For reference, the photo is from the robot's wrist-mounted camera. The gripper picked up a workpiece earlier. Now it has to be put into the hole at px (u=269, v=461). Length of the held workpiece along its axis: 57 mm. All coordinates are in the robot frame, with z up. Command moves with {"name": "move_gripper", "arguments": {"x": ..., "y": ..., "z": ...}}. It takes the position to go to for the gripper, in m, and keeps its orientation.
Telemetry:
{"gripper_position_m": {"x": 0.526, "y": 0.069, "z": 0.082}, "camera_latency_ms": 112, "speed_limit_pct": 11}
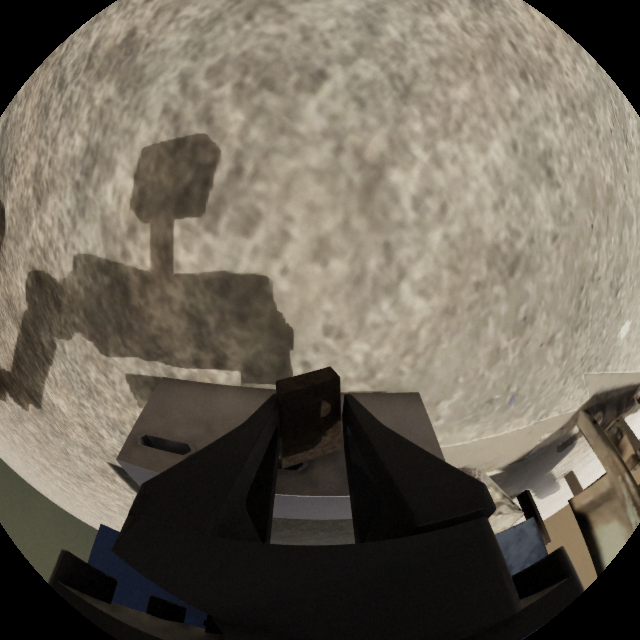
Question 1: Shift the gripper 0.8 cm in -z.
{"name": "move_gripper", "arguments": {"x": 0.526, "y": 0.069, "z": 0.074}}
